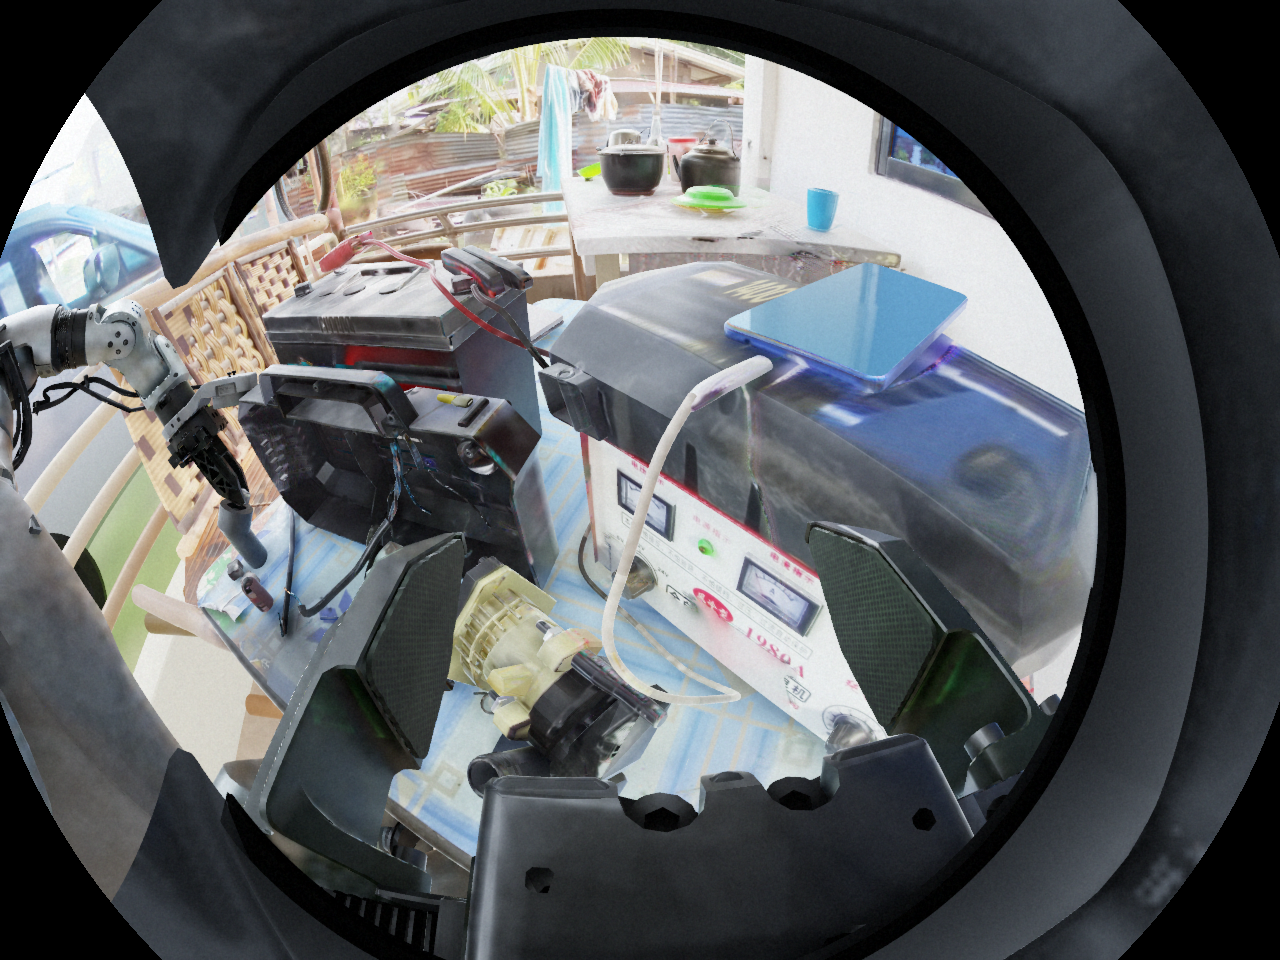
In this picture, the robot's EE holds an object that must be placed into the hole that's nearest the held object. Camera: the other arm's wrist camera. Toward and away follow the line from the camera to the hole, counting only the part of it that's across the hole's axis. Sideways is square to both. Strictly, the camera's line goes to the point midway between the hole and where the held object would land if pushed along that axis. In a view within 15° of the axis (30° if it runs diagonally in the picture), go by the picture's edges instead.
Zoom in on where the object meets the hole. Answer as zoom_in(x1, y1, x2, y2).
zoom_in(200, 460, 300, 560)
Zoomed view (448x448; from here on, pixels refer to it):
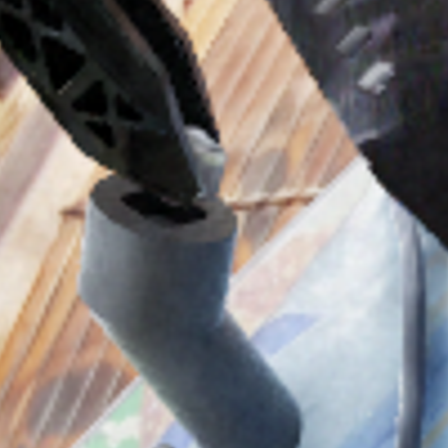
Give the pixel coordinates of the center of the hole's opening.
(164, 206)
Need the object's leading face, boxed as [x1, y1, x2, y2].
[128, 167, 223, 208]
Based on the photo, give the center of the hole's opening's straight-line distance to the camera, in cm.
55.3 cm
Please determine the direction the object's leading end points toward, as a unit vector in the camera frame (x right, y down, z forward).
[-0.43, 0.90, 0.04]
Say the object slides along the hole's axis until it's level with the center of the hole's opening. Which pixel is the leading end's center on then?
(172, 205)
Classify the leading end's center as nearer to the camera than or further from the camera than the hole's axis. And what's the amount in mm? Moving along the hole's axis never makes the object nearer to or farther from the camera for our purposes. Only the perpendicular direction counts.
Unclear from this view: probably between 4.0 mm nearer and 8.0 mm further. I'd look again from closer, or from another side.
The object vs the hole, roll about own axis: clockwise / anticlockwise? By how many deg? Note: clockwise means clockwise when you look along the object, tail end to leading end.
Can't tell exactly from this view: somewhere between 12° clockwise and 18° anticlockwise. I'd look again from closer, or from another side.
